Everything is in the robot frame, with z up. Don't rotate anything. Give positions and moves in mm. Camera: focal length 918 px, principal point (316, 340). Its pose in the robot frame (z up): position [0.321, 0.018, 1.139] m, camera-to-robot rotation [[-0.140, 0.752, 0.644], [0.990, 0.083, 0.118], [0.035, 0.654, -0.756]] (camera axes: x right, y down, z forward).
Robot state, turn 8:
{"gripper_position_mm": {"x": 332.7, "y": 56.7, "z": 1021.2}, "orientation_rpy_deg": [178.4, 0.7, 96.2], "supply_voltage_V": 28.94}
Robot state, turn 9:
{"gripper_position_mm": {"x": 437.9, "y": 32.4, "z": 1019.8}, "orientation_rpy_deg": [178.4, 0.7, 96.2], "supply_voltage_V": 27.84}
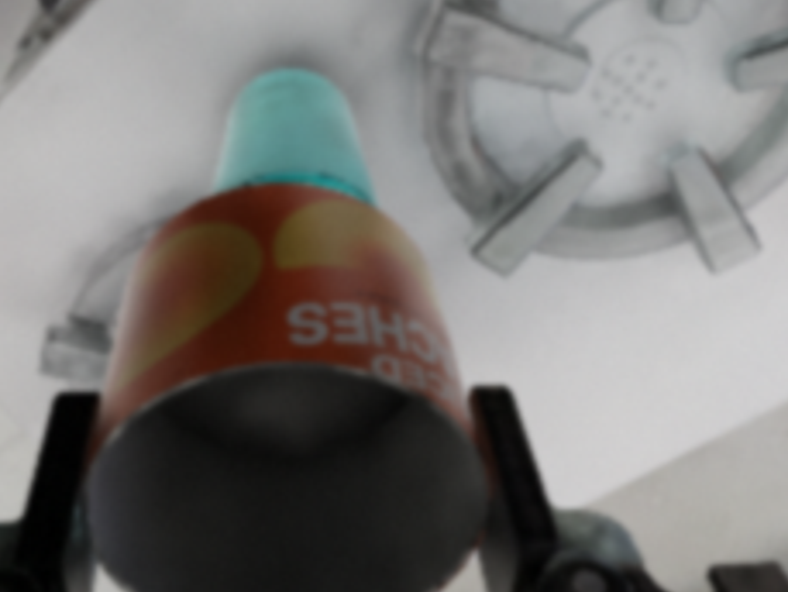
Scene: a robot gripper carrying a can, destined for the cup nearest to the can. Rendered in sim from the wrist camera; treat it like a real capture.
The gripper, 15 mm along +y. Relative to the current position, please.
{"x": 0.0, "y": 15.0, "z": 0.0}
